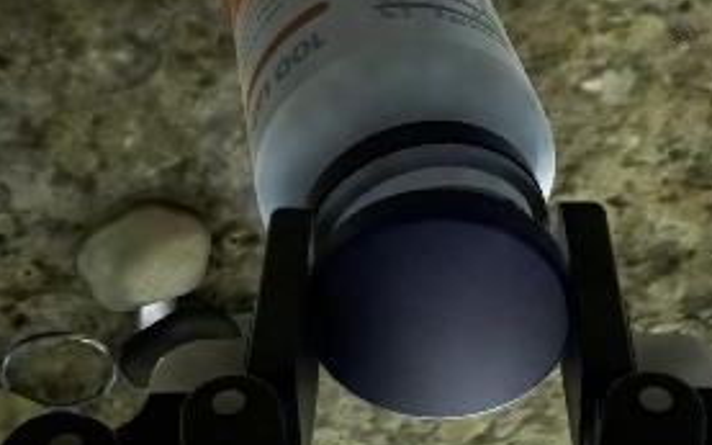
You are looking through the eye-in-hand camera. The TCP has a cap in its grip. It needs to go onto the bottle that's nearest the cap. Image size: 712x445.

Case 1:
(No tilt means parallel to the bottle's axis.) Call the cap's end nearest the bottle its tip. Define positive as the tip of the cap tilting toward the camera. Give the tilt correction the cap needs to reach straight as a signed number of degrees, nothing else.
6
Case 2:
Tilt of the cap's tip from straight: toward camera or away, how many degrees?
Away, 6°
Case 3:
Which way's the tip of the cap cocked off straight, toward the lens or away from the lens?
Away
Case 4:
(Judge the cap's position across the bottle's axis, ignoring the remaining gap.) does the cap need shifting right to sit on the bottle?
yes
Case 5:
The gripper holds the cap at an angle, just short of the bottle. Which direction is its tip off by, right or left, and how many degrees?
Right, 10 degrees
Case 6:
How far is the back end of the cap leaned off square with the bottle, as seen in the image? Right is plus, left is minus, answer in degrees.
-10°
